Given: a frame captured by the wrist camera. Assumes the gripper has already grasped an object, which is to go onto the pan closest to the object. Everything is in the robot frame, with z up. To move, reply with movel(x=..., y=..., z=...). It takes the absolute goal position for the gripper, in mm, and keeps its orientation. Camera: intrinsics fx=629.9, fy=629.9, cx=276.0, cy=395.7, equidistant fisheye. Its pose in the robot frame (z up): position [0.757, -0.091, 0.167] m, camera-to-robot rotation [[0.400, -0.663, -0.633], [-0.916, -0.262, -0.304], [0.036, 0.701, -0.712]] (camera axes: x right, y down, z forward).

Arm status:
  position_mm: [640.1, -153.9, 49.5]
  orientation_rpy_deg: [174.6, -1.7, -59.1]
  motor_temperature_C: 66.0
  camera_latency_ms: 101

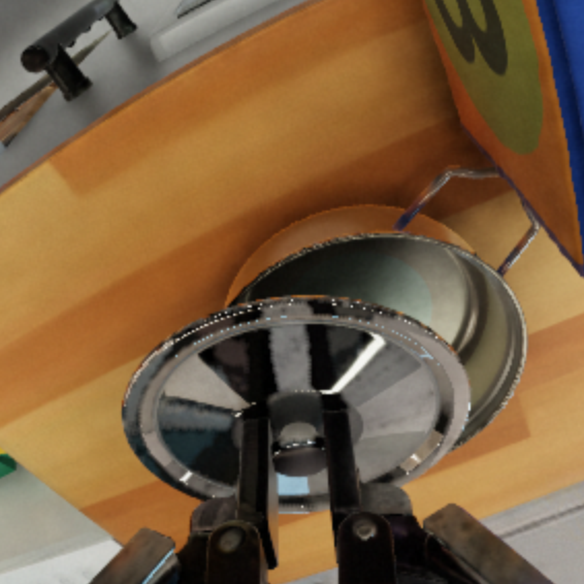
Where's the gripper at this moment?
[640.1, -153.9, 49.5]

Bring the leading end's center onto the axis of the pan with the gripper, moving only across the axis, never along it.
movel(x=651.7, y=-173.7, z=49.5)

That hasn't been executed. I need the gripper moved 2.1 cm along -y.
movel(x=640.1, y=-174.9, z=49.5)
